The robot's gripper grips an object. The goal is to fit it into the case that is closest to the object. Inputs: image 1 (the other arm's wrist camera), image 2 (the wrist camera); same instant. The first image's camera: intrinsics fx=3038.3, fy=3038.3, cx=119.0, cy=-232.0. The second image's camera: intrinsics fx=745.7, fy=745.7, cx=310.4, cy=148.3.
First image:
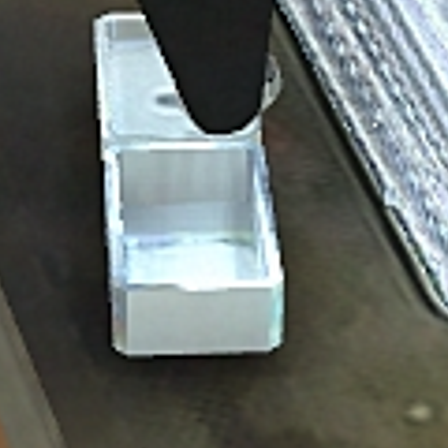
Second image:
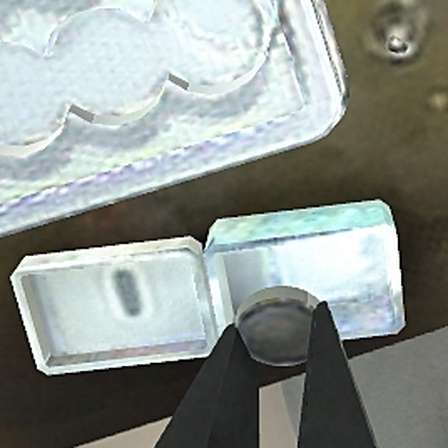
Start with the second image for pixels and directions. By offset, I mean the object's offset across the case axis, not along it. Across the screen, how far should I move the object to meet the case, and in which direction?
3.2 mm to the right

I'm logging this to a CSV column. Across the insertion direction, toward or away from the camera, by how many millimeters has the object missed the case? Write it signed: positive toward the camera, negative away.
4.0

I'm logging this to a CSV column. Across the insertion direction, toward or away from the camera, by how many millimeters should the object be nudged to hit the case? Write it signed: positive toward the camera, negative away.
-4.0

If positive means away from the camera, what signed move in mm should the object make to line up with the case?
+4.0 mm

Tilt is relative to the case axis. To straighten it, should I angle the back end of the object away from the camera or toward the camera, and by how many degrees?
Toward the camera, 12 degrees

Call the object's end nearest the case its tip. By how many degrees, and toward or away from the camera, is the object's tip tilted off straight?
12 degrees, toward the camera.
